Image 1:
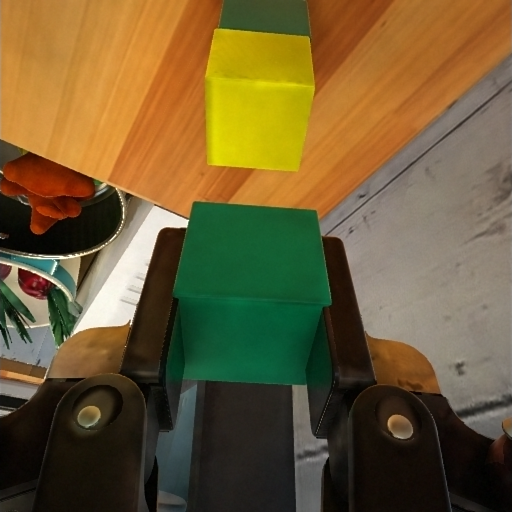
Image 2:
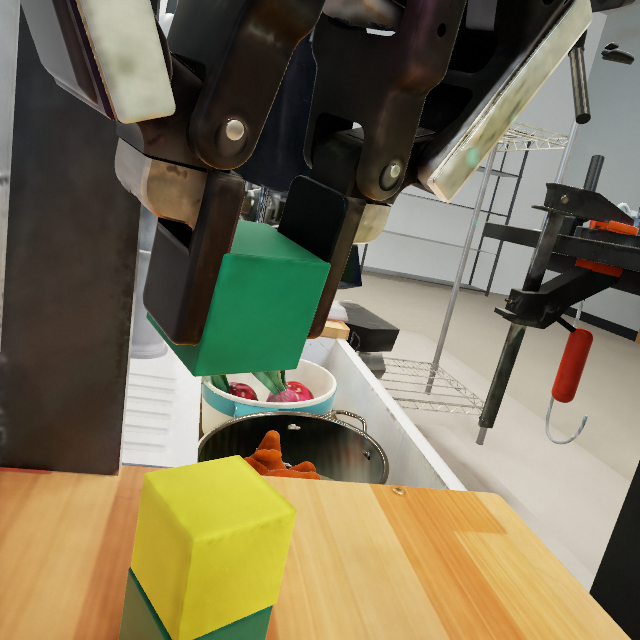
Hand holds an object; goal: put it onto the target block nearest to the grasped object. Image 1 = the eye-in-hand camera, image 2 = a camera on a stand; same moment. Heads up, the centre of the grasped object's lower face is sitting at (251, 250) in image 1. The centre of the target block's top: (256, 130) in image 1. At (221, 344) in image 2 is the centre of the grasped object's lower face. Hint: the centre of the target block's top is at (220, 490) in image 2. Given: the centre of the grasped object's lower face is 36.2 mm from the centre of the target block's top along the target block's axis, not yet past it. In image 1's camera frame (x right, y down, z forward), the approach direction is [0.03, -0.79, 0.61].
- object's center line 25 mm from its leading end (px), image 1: (248, 329)
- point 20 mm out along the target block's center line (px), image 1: (254, 176)
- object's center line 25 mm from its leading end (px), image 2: (245, 252)
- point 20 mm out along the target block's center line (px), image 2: (233, 419)
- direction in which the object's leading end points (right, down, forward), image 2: [-0.30, 0.89, 0.34]
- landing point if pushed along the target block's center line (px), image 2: (199, 470)
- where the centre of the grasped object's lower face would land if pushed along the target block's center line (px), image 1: (255, 159)
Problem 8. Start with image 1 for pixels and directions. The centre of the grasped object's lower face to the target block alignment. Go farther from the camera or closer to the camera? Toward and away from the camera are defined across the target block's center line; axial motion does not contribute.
closer
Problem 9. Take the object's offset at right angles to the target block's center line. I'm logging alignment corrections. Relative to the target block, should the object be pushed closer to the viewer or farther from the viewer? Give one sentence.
It should be pushed closer to the viewer.
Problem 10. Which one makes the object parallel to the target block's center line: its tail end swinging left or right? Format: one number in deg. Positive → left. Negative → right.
0
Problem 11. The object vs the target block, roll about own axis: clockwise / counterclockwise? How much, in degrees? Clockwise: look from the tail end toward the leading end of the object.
0°
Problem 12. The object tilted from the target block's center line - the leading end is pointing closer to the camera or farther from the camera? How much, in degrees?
farther, 9°
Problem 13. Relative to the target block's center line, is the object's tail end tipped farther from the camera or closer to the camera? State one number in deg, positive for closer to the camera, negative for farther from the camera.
9
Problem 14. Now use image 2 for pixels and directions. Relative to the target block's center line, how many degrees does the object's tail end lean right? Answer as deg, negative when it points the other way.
5
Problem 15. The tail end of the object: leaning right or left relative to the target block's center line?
right
